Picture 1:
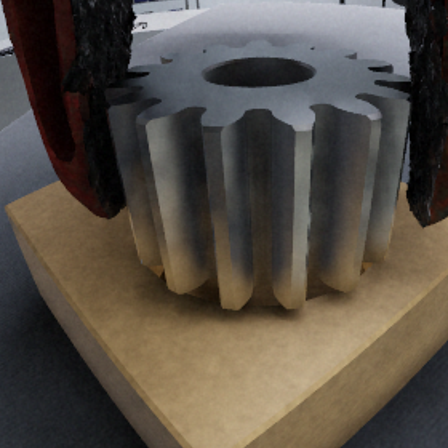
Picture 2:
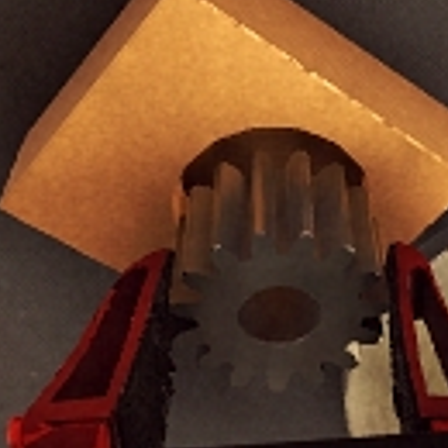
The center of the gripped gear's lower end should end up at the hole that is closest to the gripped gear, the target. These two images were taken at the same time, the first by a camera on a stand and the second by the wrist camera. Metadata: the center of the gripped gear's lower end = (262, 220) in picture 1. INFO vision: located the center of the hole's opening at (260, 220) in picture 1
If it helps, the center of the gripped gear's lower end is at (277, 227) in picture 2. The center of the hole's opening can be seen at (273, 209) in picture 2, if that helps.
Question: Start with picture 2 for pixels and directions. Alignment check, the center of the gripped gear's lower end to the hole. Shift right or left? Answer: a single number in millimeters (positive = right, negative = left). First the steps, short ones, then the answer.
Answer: Leading end at (277, 227), hole at (273, 209)
Gap along the axis ≈ 2.1 mm
Pushed straight in, it lands at (277, 221)
Its miss has a component of 4.3 px right
Scale that way ≈ 4.64 px/mm
Offset = 4.3 / 4.64 = 0.9 mm
Answer: -0.9
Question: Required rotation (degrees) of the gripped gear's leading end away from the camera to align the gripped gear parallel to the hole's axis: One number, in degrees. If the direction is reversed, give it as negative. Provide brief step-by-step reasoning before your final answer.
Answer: If it were straight, the gripped gear would be seen about 40° from end-on
It's seen about 41° from end-on
Its back end leans 41 - 40 = 1° away from the camera, so its leading end points toward the camera
Answer: +1
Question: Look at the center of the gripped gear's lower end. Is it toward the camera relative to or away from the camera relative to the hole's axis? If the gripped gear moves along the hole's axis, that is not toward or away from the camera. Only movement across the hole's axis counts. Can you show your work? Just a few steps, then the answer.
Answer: Picture 2: leading end at (277, 227), hole at (273, 209)
Picture 1: leading end at (262, 220), hole at (260, 220)
Let g be the gap along the axis, d the offset away from picture 2's camera, and s the offset to the right in picture 2
s ≈ 0.9 mm
In picture 2 it looks 3.7 mm out along the axis: 0.63 g + 0.78 d = 3.7
In picture 1 it looks 0.0 mm out along the axis: 0.84 g - 0.54 d - 0.11 s = 0.0
Solving: g = 2.1 mm, d = 3.1 mm
Answer: away
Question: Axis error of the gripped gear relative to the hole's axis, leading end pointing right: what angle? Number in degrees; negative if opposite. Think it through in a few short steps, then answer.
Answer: Leading end at (277, 227)
20 mm back along its center line: (279, 296)
If it were straight, that would be at (278, 294)
The difference has a component of 0.9 px right
At about 5.12 px/mm, that's 0.9 / 5.12 = 0.2 mm
Its back end leans asin(0.2 / 20) = 1° that way, so its leading end points left
Answer: -1
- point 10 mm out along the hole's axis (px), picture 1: (259, 168)
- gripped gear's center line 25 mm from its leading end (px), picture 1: (258, 72)
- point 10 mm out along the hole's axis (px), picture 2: (273, 241)
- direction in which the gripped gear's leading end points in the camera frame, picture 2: [-0.05, -0.49, 0.87]
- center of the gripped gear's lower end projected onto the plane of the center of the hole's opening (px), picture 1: (263, 230)
